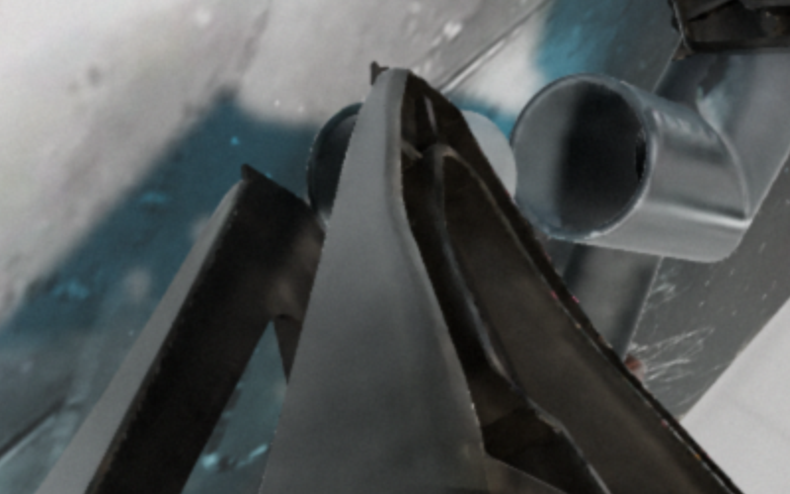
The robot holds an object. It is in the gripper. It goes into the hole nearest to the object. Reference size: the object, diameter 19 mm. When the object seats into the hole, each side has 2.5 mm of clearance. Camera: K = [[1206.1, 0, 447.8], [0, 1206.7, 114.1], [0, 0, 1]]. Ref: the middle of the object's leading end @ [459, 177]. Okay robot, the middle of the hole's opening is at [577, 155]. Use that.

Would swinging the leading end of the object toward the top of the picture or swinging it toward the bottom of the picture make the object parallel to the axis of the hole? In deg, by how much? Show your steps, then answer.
Leading end at [459, 177]
10 mm back along its center line: [422, 177]
If it were straight, that would be at [417, 168]
The difference has a component of 7.7 px toward the bottom of the picture
At about 7.44 px/mm, that's 7.7 / 7.44 = 1.0 mm
Its back end leans asin(1.0 / 10) = 6° that way, so its leading end points toward the top of the picture
Answer: Down, 6°
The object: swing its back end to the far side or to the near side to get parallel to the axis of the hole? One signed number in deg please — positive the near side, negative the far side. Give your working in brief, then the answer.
Leading end at [459, 177]
10 mm back along its center line: [422, 177]
If it were straight, that would be at [417, 168]
The difference has a component of 6.6 px to the near side
At about 5.92 px/mm, that's 6.6 / 5.92 = 1.1 mm
Its back end leans asin(1.1 / 10) = 6° that way, so its leading end points to the far side
Answer: -6
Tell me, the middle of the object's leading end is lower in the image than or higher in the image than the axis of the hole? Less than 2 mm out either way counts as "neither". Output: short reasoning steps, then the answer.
Leading end at [459, 177], hole at [577, 155]
Gap along the axis ≈ 31.1 mm
Pushed straight in, it lands at [567, 201]
Its miss has a component of 46.5 px toward the bottom of the picture
Scale that way ≈ 6.16 px/mm
Offset = 46.5 / 6.16 = 7.5 mm
Answer: Lower
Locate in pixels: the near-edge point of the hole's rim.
[643, 171]
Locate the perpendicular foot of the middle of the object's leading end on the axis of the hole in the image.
[470, 125]
